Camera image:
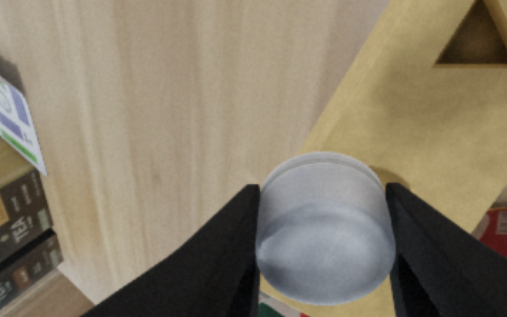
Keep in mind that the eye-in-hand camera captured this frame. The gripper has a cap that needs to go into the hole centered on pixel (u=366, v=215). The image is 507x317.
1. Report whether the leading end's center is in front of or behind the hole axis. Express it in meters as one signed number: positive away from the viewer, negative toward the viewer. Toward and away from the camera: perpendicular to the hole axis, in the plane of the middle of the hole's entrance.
-0.0226

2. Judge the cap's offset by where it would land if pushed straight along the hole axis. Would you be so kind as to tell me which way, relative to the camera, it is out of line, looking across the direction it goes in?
Toward the camera

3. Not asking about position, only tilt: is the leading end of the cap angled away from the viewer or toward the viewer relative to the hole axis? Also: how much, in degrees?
13° toward

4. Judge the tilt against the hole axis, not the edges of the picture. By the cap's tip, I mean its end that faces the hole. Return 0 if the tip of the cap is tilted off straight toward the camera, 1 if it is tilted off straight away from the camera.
0

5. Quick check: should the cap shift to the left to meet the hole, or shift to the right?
It should shift to the right.

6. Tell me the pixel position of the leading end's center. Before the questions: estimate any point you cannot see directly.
[321, 205]

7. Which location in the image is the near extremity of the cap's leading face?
[309, 152]

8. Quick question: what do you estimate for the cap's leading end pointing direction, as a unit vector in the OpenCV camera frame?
[0.02, -0.40, 0.92]

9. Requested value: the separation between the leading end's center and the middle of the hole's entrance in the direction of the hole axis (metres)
0.0317

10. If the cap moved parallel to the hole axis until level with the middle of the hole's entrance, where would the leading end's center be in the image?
[318, 156]

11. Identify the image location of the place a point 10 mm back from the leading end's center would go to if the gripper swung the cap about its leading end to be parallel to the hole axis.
[323, 227]
